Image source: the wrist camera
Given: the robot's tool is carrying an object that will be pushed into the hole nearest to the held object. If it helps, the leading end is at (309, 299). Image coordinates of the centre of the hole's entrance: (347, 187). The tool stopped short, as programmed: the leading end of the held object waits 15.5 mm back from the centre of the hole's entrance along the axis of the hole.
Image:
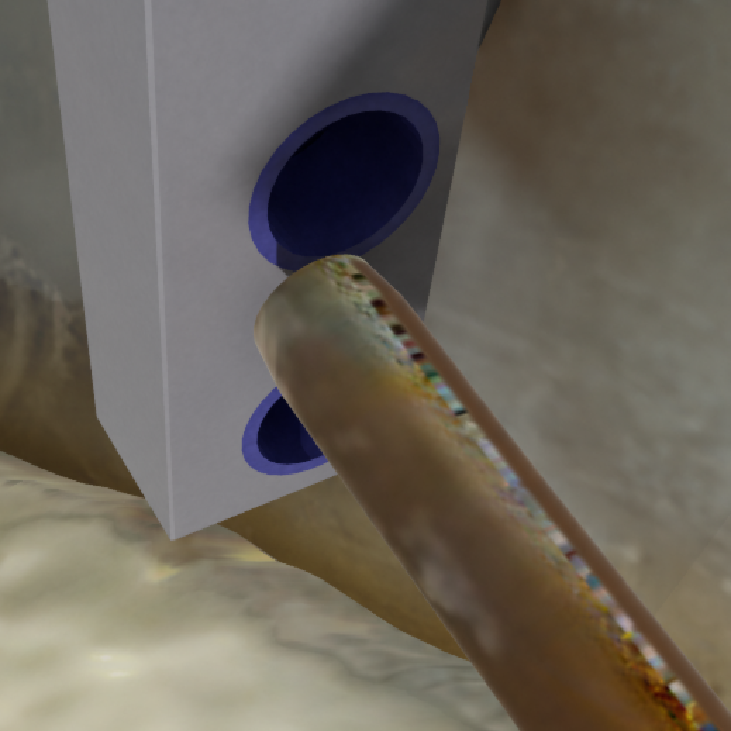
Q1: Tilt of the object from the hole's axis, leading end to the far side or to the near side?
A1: near side
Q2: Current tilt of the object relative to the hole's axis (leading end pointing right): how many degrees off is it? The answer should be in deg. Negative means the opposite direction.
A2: -1
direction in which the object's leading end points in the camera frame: [-0.58, -0.75, 0.33]
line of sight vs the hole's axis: 51 degrees
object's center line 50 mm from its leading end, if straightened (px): (457, 504)
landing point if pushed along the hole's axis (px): (267, 243)
